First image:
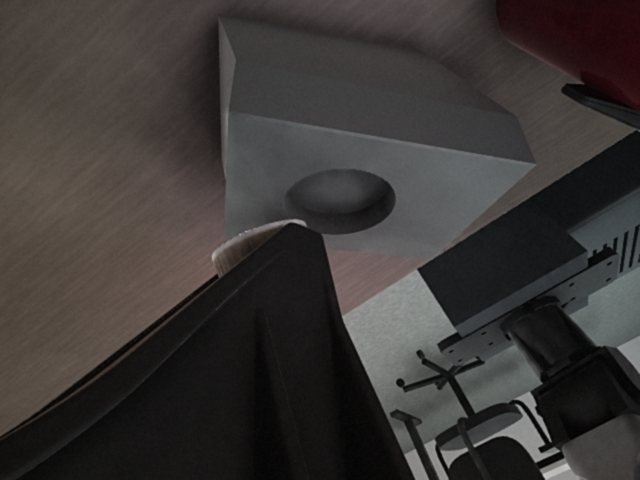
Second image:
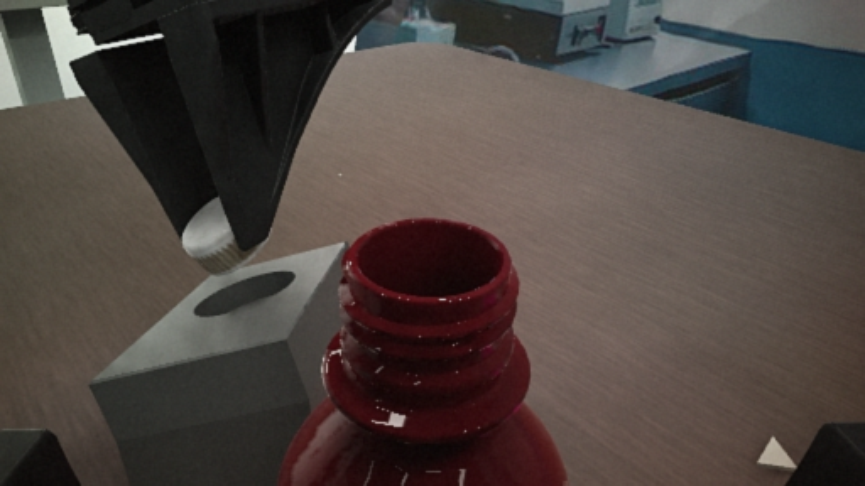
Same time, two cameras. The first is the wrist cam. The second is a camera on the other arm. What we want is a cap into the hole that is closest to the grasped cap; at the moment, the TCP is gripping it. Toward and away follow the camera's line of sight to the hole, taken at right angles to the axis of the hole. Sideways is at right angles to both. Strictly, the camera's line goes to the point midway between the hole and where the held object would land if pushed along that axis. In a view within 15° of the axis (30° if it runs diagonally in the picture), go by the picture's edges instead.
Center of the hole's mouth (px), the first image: (339, 206)
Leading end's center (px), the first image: (259, 240)
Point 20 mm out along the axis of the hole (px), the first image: (342, 261)
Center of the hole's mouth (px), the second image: (245, 292)
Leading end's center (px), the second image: (239, 245)
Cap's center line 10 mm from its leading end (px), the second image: (221, 227)
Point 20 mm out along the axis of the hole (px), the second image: (224, 239)
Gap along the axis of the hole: 11.7 mm
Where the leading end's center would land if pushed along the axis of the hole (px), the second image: (249, 272)
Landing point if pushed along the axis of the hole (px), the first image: (261, 209)
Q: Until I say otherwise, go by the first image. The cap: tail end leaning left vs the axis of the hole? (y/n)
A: No
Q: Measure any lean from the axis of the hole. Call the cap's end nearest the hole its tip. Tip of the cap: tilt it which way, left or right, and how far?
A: 22° to the right
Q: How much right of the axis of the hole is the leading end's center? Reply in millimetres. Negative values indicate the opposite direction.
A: -25.0
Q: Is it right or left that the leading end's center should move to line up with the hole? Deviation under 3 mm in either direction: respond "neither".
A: Right
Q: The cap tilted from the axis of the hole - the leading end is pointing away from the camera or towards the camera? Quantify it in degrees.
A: 17 deg towards
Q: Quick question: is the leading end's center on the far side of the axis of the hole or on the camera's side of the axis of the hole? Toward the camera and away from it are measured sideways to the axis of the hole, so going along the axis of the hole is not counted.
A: Far side
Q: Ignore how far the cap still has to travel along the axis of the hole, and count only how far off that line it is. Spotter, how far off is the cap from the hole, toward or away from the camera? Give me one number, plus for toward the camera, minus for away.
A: -2.6 mm
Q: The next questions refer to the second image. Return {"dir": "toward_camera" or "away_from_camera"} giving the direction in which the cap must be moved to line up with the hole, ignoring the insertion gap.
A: {"dir": "toward_camera"}
